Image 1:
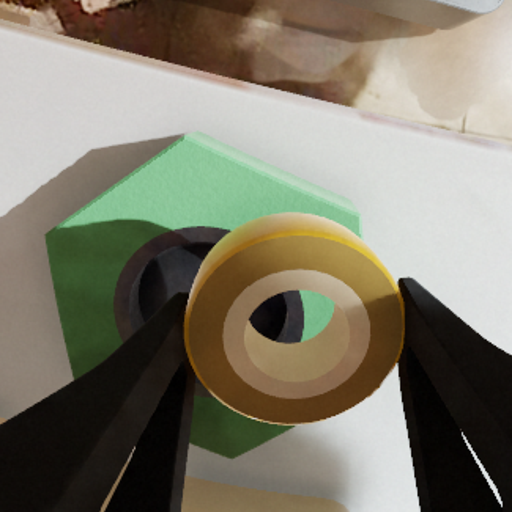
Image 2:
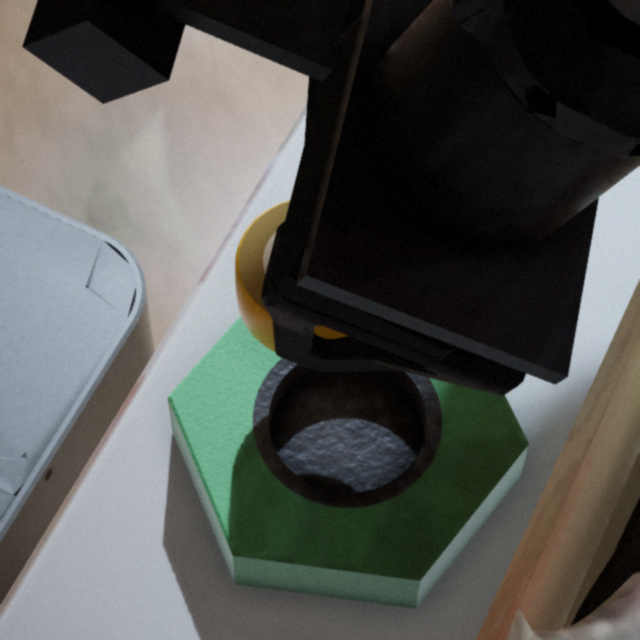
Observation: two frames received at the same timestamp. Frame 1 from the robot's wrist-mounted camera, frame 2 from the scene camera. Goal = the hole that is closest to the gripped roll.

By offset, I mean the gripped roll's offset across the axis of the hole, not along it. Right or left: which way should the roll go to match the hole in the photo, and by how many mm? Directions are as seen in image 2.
Right, 10.6 mm
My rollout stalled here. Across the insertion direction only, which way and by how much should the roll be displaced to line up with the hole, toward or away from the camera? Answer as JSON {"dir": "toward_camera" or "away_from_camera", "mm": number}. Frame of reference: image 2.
{"dir": "toward_camera", "mm": 25.0}
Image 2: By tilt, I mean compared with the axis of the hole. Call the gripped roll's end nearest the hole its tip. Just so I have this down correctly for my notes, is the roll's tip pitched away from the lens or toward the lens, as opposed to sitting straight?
Toward
